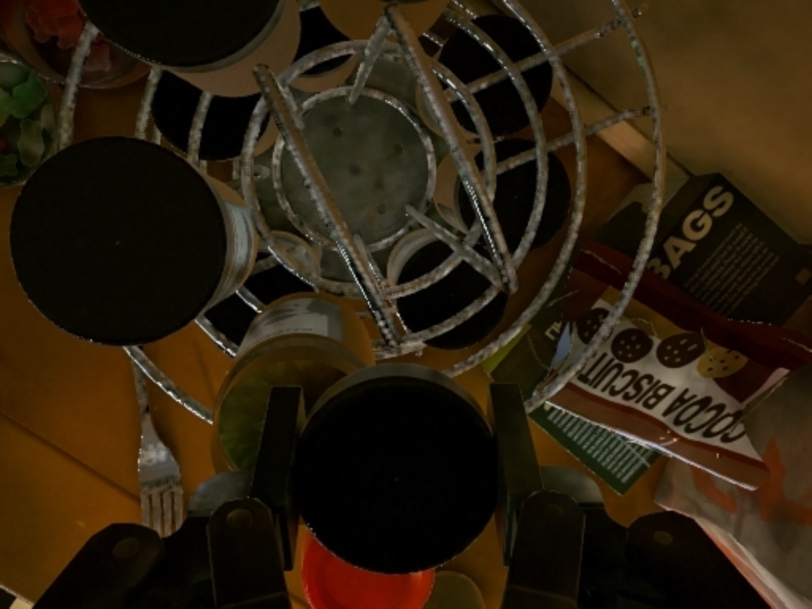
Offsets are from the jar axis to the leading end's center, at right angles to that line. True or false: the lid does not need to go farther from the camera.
True
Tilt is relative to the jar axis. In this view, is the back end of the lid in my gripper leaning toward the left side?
Yes
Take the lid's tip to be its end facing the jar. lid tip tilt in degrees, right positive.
4
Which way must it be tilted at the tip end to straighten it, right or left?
left
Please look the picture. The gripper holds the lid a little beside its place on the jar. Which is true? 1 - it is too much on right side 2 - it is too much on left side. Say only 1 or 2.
1
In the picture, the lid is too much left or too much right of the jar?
Too much right
